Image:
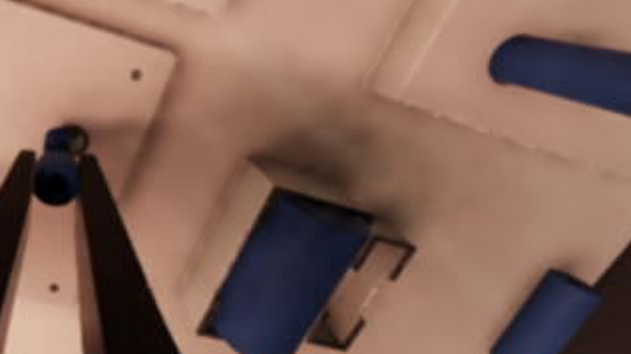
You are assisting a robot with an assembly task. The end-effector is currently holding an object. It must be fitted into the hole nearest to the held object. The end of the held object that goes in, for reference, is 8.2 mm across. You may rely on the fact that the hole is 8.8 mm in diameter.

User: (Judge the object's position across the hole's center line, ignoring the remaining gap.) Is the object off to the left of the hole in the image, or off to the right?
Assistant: It's off to the left.
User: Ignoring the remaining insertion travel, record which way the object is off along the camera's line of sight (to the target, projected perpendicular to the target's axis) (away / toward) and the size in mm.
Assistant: Toward, 2.6 mm
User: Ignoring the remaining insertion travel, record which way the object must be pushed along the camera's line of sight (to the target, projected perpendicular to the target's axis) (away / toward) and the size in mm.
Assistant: Away, 2.6 mm
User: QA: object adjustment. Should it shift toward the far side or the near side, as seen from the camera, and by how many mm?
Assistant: Far side, 2.6 mm
